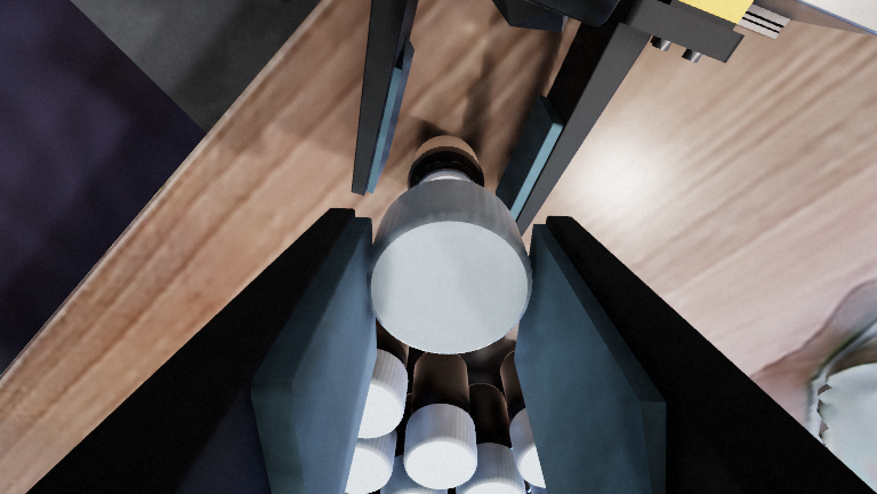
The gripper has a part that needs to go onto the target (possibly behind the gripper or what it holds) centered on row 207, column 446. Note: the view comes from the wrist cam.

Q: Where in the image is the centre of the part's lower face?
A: [447, 246]
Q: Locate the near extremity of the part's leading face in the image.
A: [444, 177]
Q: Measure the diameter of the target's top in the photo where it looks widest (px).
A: 63 px
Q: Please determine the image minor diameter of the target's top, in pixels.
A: 60 px
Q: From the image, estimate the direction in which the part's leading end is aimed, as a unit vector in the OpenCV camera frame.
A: [0.01, -0.46, 0.89]
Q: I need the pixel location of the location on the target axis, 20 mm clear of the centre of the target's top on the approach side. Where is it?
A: [447, 234]
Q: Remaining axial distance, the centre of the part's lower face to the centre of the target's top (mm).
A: 31.4 mm
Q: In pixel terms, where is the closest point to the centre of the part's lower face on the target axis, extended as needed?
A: [448, 256]
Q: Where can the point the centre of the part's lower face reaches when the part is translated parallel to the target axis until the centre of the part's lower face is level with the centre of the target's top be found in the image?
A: [445, 199]
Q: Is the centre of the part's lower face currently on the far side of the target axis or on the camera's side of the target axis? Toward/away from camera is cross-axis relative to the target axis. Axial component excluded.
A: Camera's side
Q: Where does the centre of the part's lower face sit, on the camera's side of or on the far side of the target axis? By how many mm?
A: Camera's side, 2.1 mm
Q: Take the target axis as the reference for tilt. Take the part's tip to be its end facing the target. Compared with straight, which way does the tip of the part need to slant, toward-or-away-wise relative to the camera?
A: Away from the camera
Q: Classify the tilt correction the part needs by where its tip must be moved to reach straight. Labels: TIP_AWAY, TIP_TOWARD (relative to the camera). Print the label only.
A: TIP_AWAY
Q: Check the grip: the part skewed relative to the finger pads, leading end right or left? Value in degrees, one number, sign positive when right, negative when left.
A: 0
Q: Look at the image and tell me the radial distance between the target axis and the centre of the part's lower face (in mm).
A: 2.1 mm
